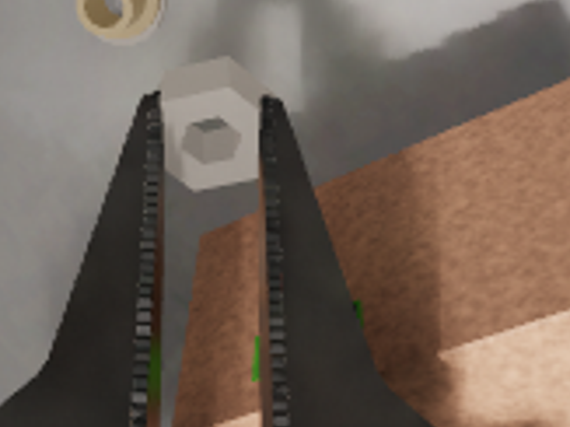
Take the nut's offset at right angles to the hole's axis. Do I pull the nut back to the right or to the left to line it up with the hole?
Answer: left

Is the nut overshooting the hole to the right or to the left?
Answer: right

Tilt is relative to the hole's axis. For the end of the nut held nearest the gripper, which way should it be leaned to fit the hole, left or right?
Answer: right

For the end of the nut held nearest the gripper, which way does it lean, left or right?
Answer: left

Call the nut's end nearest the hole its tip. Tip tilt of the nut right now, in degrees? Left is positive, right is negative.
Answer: -14.3°

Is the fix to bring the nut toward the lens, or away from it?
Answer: Away from the lens, 3.0 mm.

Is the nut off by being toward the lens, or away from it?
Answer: Toward the lens, 3.0 mm.
